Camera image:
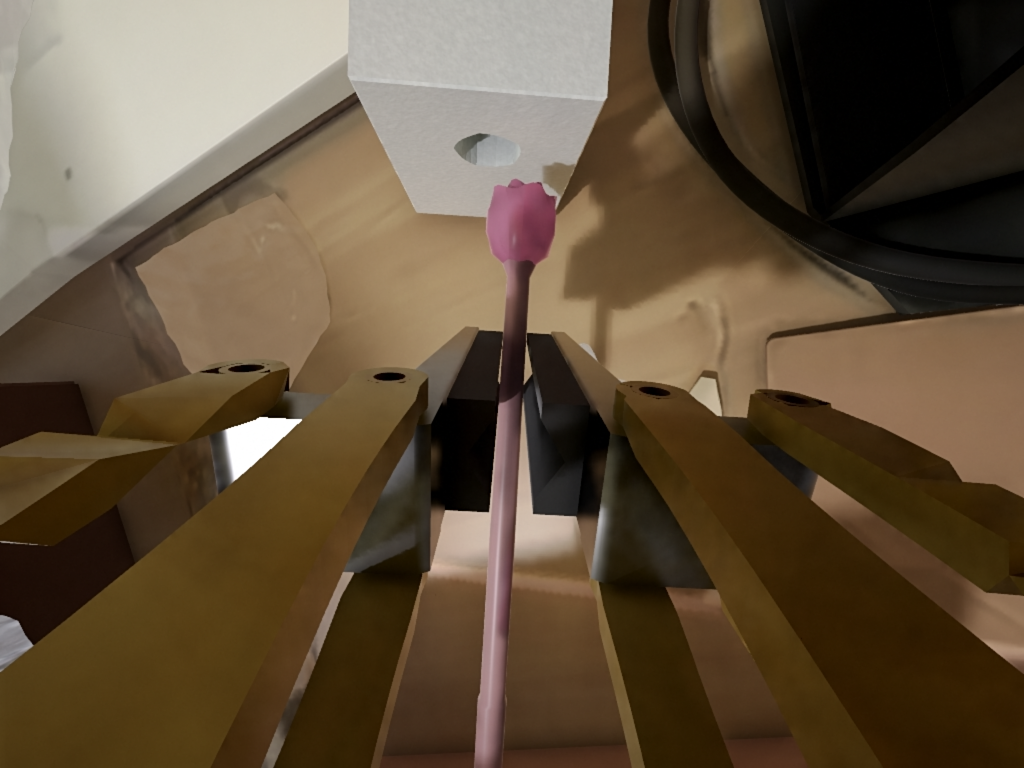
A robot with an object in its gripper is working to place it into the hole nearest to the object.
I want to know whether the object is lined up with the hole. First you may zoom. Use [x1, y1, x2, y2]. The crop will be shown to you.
[360, 0, 860, 500]
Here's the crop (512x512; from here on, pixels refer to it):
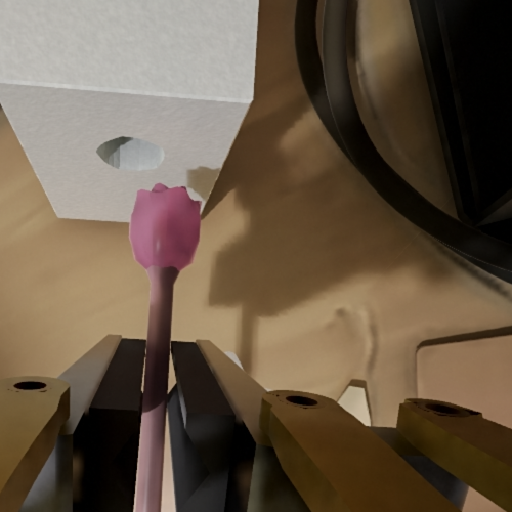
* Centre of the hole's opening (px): [131, 155]
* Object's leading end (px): [167, 192]
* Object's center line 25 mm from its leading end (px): [162, 280]
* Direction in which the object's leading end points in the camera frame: [0.06, -1.00, -0.06]
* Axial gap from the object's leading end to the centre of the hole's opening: 15.1 mm
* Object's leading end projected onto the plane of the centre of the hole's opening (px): [170, 137]
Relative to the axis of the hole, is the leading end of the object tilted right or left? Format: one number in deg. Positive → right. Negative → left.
0.9
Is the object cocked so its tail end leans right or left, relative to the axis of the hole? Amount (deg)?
0.9 deg left
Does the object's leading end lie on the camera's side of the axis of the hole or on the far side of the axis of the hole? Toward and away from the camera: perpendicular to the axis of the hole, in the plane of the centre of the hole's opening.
Camera's side
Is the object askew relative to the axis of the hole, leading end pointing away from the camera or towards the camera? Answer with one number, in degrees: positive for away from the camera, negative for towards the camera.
-0.2
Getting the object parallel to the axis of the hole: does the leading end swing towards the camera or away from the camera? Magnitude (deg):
0.2 deg away
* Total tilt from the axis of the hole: 0.9 deg
